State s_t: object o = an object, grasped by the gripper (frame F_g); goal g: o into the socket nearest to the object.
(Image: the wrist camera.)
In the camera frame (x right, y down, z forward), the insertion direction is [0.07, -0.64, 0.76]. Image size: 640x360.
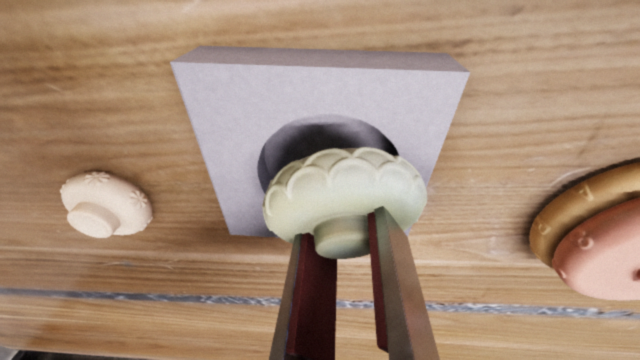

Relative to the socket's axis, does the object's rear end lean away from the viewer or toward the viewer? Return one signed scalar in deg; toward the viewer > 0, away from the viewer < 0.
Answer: -17
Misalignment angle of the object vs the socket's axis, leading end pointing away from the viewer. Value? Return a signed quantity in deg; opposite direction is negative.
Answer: -17
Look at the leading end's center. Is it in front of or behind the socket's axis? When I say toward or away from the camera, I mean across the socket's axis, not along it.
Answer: in front
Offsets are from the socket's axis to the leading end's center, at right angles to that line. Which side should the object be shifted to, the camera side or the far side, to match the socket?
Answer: The far side, 1.9 mm.
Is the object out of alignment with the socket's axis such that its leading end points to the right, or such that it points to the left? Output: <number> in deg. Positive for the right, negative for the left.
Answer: -8
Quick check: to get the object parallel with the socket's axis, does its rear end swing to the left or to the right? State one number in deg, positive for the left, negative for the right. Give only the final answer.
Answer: 8
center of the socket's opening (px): (328, 180)
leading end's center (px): (341, 190)
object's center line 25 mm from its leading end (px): (348, 245)
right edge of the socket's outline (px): (401, 183)
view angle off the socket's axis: 40°
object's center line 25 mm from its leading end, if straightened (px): (340, 236)
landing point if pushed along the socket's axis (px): (341, 178)
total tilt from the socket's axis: 18°
